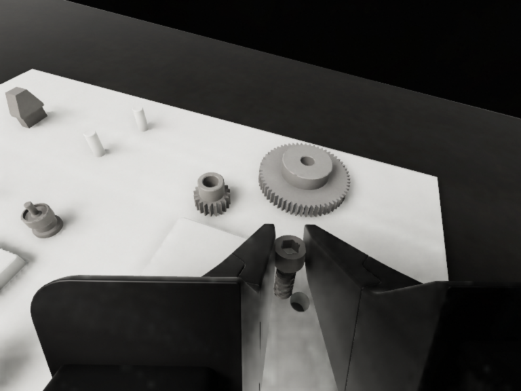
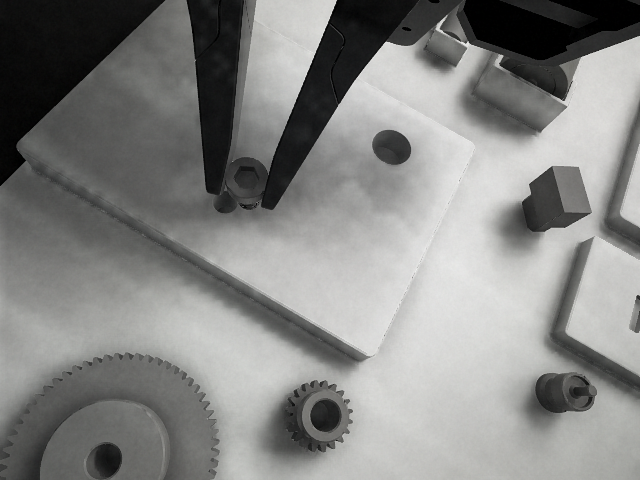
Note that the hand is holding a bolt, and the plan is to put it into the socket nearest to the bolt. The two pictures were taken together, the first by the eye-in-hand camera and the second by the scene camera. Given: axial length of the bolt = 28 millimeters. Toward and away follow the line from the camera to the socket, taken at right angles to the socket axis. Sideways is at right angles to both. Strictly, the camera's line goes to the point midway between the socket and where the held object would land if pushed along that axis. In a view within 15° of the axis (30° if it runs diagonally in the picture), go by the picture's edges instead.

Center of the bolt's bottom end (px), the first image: (282, 291)
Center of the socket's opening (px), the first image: (300, 301)
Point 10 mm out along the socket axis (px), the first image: (304, 293)
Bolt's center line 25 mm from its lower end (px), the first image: (289, 252)
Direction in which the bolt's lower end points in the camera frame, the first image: [-0.05, 0.80, 0.59]
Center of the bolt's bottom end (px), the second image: (249, 199)
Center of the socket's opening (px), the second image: (225, 202)
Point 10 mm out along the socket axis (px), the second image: (224, 189)
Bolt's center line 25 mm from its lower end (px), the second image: (246, 180)
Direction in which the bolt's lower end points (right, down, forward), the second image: [-0.13, 0.13, 0.98]
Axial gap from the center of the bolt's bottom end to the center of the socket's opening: 9.4 mm
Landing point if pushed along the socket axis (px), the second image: (248, 209)
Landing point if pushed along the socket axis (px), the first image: (280, 298)
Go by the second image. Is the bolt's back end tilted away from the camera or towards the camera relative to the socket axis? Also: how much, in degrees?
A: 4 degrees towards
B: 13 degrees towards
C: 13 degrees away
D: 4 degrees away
B
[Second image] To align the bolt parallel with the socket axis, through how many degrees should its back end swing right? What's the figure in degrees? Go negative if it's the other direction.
3
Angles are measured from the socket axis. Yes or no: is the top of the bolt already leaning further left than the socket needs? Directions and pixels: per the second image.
yes
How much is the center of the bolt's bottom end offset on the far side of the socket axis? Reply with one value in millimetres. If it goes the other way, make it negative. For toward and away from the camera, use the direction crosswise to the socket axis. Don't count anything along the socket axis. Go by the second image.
-3.3
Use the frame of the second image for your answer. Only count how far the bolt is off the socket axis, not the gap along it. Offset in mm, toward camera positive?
3.3 mm
